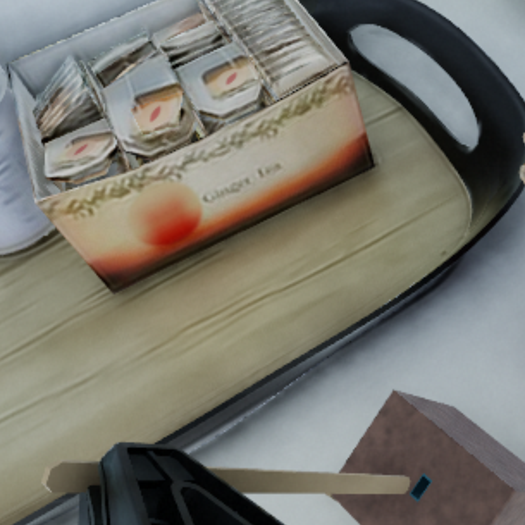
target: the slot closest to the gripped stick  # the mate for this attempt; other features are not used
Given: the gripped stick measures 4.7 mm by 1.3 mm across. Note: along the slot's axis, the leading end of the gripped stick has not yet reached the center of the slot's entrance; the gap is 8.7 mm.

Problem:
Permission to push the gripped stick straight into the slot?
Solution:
No. Twist the gripped stick 19.7 deg clockwise, as seen from its back end. Then slide it straight in.
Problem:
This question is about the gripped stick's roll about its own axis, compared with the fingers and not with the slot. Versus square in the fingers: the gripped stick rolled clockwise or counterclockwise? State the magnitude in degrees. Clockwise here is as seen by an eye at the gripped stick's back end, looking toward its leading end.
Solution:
Unclear from this view: probably between 2.0 deg counterclockwise and 31.0 deg counterclockwise. I'd look again from closer, or from another side.
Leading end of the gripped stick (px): (407, 485)
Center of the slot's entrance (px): (420, 487)
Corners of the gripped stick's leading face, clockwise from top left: (407, 476), (411, 477), (406, 494), (403, 492)
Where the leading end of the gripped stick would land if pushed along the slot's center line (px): (421, 485)
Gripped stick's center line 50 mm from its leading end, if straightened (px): (296, 479)
